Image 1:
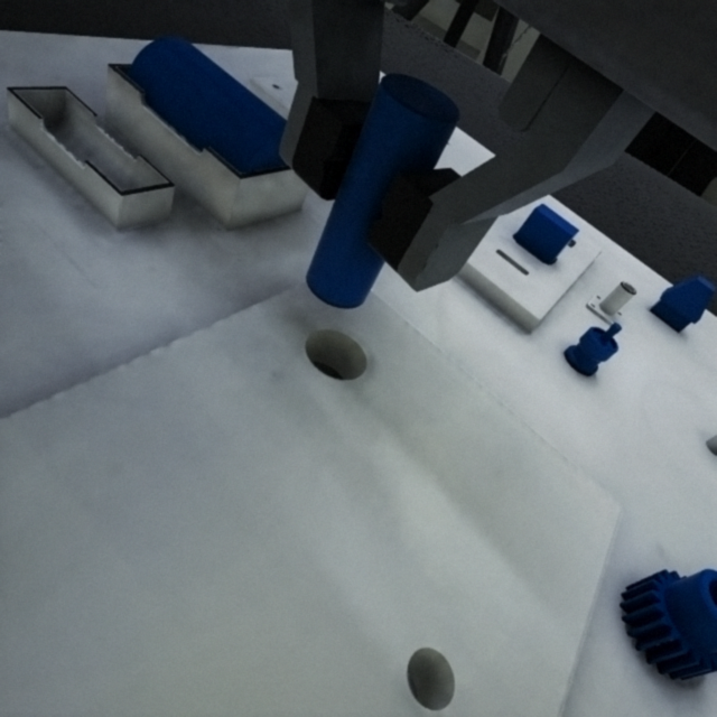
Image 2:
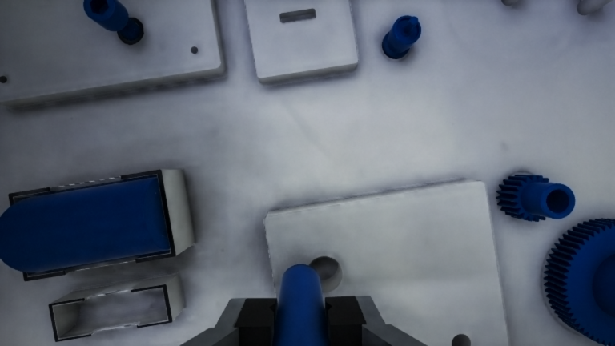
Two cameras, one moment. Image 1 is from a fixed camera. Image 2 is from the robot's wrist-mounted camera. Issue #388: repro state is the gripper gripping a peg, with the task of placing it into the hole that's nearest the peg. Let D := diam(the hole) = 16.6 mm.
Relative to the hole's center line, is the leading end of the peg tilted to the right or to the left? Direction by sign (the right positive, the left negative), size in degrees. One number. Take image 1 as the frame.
1

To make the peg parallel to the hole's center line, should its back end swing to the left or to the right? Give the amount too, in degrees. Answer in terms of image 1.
right, 1°

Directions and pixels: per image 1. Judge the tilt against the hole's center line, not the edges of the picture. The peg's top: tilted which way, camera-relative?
Toward the camera.

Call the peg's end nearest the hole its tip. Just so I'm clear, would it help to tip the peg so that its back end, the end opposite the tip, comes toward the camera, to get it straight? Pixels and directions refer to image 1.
No

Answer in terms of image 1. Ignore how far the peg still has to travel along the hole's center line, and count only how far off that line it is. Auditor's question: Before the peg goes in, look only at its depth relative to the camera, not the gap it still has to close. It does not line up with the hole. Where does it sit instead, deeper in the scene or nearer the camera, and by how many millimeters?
Deeper in the scene, 7.6 mm

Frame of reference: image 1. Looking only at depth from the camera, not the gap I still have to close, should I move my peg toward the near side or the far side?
Toward the near side.
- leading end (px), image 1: (336, 286)
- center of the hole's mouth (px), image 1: (336, 353)
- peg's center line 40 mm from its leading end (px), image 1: (402, 139)
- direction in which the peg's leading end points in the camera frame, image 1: [-0.35, 0.61, 0.71]
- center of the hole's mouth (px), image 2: (324, 274)
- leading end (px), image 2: (300, 282)
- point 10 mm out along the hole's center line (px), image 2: (326, 284)
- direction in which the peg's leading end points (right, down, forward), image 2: [-0.03, -0.08, 1.00]
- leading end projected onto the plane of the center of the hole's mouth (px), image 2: (301, 269)
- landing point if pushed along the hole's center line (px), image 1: (318, 322)
